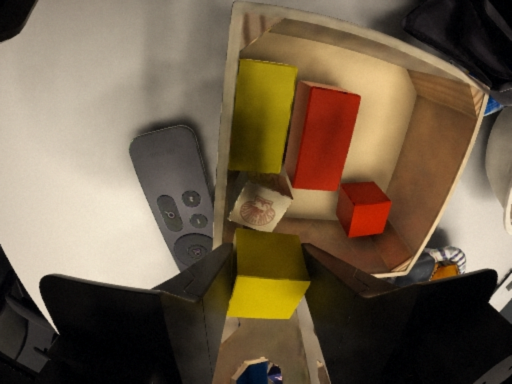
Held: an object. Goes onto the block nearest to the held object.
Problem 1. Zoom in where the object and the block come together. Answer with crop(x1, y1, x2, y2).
crop(170, 120, 390, 340)
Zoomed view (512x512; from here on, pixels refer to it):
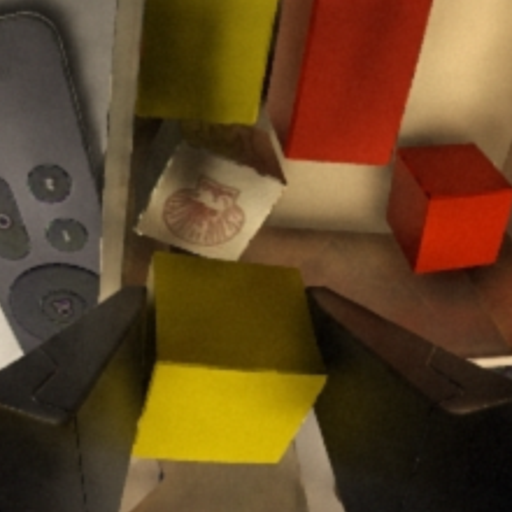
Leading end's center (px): (211, 311)
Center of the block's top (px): (209, 209)
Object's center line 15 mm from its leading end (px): (218, 368)
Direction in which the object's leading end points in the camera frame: [-0.07, -0.52, 0.85]
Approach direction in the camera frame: [-0.06, -0.51, 0.86]
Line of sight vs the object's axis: 46°
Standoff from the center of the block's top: 33.7 mm
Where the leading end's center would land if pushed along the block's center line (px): (201, 216)
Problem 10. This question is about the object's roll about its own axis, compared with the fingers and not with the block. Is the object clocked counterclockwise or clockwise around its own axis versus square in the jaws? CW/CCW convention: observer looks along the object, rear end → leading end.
Clockwise
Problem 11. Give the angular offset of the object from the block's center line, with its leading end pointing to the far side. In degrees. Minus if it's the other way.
-1
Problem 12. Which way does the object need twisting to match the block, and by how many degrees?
Clockwise, 14°
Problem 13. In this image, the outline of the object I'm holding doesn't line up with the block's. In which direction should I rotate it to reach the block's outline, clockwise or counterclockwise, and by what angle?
Clockwise, 14°.
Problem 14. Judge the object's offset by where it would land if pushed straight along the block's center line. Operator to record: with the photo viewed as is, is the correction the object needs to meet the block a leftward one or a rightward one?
Rightward
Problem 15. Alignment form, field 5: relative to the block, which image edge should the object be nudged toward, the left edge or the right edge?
Right edge
